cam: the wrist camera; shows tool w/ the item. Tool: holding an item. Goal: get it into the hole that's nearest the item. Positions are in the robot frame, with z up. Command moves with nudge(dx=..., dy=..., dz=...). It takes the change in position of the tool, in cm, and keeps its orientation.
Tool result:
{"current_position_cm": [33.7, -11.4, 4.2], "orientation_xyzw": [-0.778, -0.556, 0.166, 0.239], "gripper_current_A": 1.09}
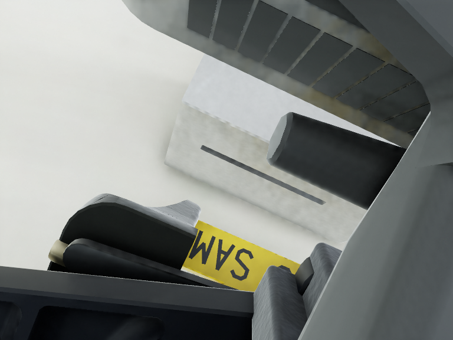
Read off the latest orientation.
[-0.778, -0.556, 0.166, 0.239]

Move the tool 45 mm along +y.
nudge(dx=0.0, dy=4.5, dz=0.0)
